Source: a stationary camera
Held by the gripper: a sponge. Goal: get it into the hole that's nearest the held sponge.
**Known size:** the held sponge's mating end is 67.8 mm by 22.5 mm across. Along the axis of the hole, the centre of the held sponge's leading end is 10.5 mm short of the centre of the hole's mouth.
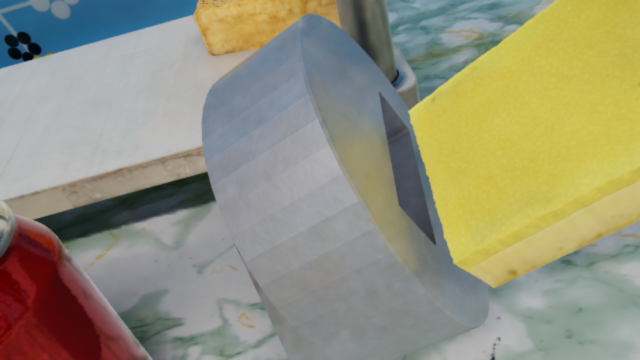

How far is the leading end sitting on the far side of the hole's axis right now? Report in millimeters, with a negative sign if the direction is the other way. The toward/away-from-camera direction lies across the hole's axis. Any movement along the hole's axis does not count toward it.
-16.3

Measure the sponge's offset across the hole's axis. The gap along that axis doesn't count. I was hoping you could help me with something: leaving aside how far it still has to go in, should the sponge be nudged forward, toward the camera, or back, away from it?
back

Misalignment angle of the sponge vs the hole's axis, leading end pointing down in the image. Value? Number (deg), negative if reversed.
4

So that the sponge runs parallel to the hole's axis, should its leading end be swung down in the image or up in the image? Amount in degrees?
4° up

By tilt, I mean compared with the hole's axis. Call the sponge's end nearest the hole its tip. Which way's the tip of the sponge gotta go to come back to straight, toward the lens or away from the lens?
Toward

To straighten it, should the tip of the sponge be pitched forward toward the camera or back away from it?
The tip should be pitched forward toward the camera.

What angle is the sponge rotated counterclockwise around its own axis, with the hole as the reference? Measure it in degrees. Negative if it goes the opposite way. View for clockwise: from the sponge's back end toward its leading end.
7
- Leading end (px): [444, 192]
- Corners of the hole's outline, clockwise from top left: [378, 89], [408, 129], [437, 248], [398, 205]
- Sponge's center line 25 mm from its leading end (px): [511, 151]
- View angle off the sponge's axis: 73°
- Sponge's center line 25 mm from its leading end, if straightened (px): [515, 155]
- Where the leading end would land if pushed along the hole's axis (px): [416, 206]
